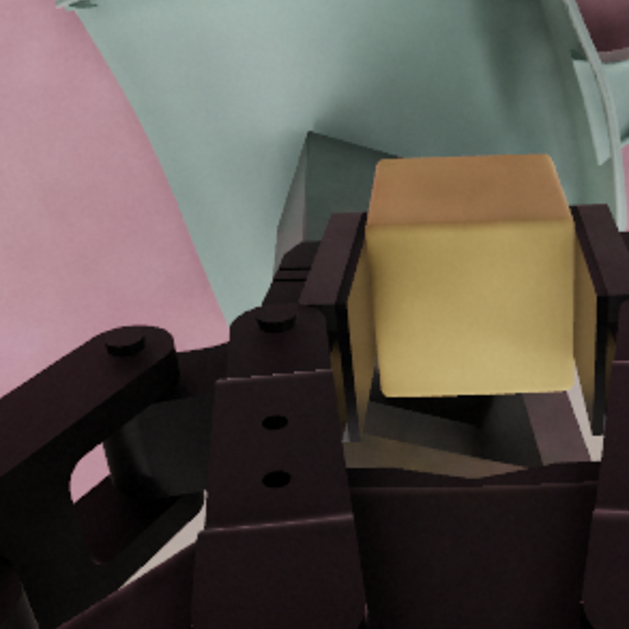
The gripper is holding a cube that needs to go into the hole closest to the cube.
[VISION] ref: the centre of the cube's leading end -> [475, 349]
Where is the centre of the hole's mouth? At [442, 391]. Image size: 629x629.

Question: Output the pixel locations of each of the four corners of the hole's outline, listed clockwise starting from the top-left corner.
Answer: [350, 317], [510, 355], [544, 470], [356, 434]
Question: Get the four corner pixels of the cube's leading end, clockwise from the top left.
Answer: [390, 309], [553, 302], [575, 394], [381, 403]
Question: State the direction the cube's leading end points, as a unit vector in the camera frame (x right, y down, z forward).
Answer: [0.05, 0.95, 0.32]
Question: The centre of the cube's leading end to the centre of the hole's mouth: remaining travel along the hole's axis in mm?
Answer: 11 mm
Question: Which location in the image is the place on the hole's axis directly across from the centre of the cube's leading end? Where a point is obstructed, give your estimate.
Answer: [463, 343]
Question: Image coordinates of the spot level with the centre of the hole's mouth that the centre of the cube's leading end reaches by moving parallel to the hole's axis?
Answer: [453, 396]
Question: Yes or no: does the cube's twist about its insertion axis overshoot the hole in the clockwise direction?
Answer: Yes
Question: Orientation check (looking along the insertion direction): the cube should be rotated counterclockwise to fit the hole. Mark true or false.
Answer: True
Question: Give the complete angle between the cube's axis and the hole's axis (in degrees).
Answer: 23°
